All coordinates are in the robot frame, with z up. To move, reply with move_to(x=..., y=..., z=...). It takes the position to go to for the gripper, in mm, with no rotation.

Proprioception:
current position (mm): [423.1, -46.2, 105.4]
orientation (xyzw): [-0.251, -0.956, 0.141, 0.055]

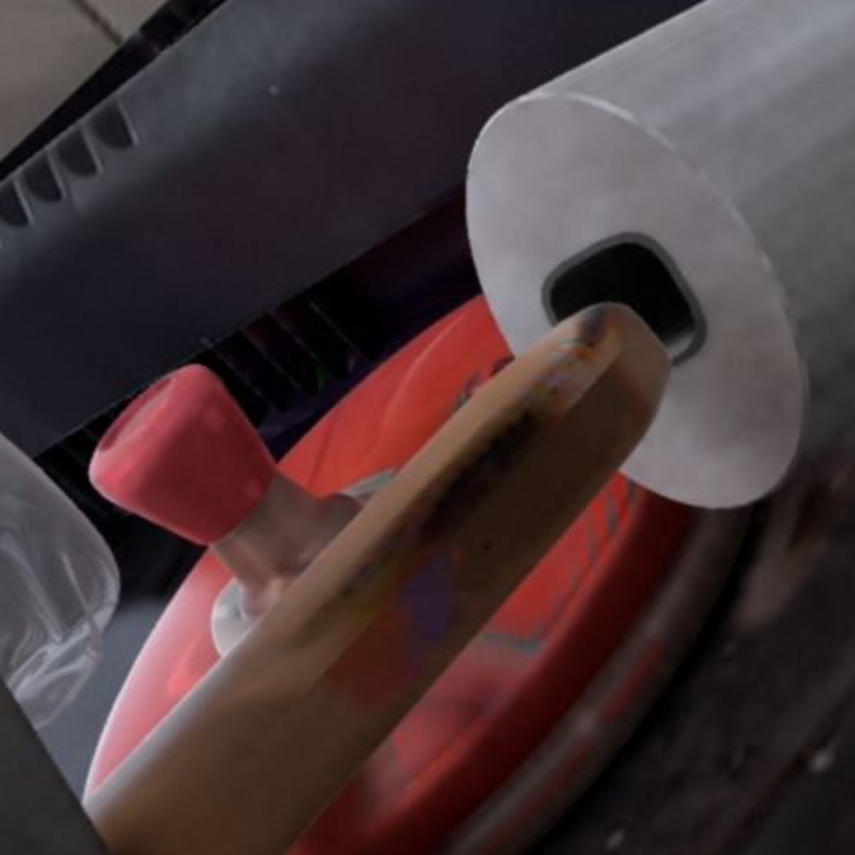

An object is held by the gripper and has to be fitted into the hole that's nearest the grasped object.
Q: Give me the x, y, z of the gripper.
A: [423.1, -46.2, 105.4]
